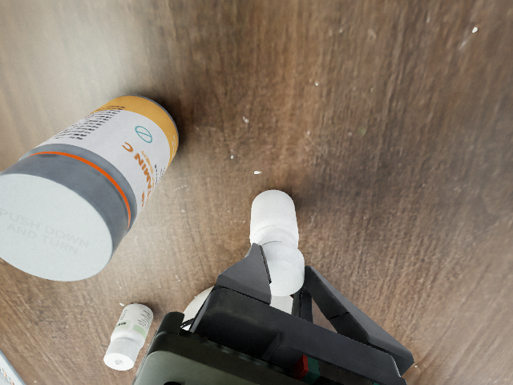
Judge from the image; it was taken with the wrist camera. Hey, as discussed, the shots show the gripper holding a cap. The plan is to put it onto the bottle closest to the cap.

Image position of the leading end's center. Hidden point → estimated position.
x=279, y=260
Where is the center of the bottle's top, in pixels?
x=275, y=256
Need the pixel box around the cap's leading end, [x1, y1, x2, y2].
[255, 241, 304, 278]
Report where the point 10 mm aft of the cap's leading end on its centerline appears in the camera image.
x=278, y=272
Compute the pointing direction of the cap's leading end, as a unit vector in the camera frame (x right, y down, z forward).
[0.12, -0.52, 0.85]
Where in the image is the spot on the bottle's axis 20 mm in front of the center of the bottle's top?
x=276, y=281
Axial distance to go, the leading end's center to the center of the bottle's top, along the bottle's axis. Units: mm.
3.6 mm
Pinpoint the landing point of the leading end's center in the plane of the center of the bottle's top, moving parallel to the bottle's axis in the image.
x=279, y=256
